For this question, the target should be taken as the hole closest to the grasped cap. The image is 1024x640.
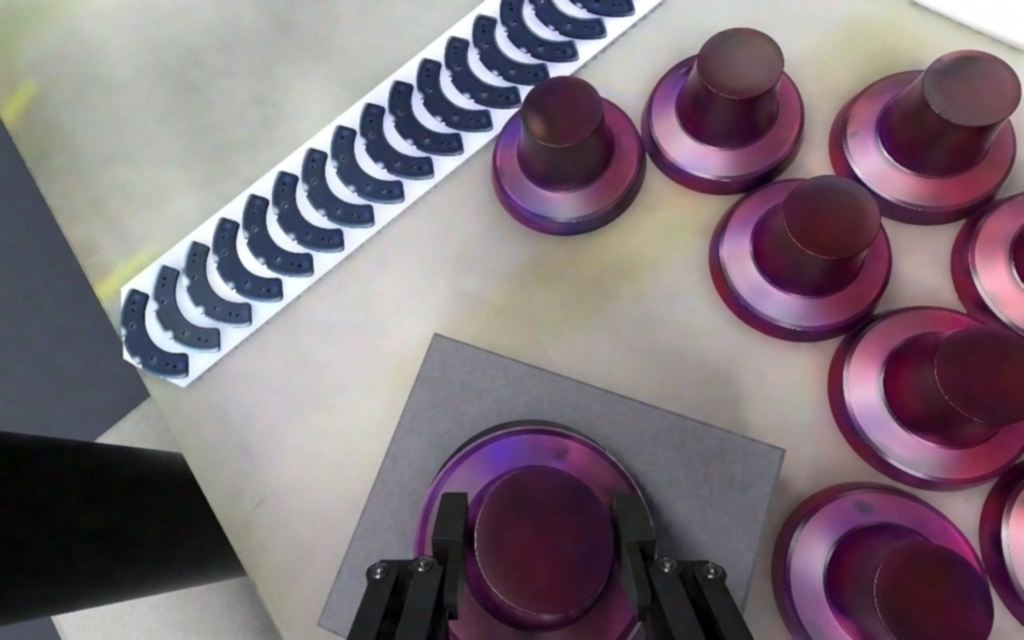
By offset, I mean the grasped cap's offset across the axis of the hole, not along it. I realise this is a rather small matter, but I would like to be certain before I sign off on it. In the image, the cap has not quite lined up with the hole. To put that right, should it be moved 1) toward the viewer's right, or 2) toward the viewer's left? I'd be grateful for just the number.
2
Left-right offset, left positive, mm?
-4.1 mm
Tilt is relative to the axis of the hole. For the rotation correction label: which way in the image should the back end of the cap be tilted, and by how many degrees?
Left, 8.8°
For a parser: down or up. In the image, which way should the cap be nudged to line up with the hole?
up
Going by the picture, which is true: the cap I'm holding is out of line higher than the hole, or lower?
lower
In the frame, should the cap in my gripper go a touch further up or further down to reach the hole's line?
up
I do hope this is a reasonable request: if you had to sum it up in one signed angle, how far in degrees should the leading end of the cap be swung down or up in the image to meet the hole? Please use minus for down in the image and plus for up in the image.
+6.1°
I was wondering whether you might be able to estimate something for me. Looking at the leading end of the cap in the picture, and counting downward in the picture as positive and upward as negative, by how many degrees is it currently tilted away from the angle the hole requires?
+6.1°
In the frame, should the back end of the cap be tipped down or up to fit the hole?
down
